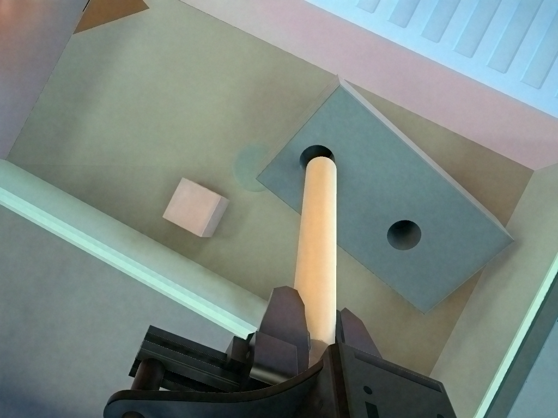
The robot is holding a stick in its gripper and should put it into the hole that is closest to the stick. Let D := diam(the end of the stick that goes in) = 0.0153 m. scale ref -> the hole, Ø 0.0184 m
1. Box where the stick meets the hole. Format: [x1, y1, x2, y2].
[230, 100, 370, 240]
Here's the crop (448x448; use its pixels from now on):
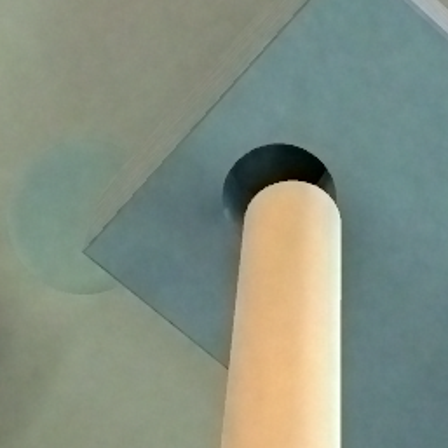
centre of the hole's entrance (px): (279,198)
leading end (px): (292,221)
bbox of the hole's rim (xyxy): [221, 143, 336, 252]
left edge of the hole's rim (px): (221,201)
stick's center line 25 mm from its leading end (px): (289,308)
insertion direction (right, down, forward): [0.06, -0.40, 0.91]
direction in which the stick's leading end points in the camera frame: [0.09, -0.56, 0.82]
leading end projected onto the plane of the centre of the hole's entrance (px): (291,206)

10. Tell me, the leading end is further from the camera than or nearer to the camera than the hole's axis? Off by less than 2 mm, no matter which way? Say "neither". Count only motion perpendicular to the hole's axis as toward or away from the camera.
neither

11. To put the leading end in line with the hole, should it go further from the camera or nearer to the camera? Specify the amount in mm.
nearer, 1.5 mm

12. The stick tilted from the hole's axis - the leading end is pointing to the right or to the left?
right

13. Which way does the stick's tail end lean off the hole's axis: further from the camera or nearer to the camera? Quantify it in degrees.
further, 10°

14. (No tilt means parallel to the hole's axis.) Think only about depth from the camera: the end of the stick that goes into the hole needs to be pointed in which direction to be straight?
Away from the camera
